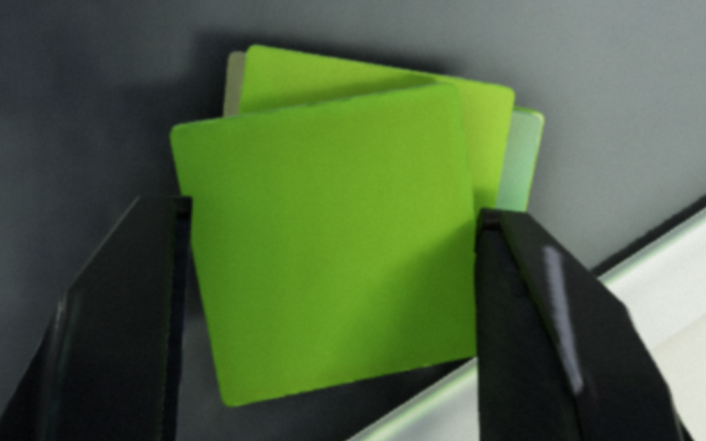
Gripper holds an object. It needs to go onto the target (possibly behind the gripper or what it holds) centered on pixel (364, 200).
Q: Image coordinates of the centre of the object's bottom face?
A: (336, 239)
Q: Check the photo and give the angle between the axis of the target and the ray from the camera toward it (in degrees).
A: 12 degrees
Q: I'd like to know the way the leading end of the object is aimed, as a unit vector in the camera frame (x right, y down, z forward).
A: [-0.22, -0.16, 0.96]
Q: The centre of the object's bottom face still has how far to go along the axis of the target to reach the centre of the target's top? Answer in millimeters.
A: Can't tell exactly when looking along the axis: roughly 0 to 10 mm. A side view would settle it.
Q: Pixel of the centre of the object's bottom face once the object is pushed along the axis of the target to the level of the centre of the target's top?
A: (333, 230)
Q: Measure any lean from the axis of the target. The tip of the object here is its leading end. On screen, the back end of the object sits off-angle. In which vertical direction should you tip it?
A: Down
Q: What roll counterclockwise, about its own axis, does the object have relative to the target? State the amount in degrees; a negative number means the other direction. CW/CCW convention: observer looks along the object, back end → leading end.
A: 18
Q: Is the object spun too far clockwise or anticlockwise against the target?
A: anticlockwise
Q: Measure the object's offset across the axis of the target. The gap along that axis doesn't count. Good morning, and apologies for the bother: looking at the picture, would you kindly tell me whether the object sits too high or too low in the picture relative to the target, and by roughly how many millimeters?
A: Too low, by 3.0 mm
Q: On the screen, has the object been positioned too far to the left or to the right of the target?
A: It has been positioned too far to the left.
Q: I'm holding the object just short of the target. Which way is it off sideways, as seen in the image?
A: Left.
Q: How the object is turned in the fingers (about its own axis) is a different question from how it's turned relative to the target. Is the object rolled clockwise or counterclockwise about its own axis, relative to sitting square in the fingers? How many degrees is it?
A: Counterclockwise, 15 degrees
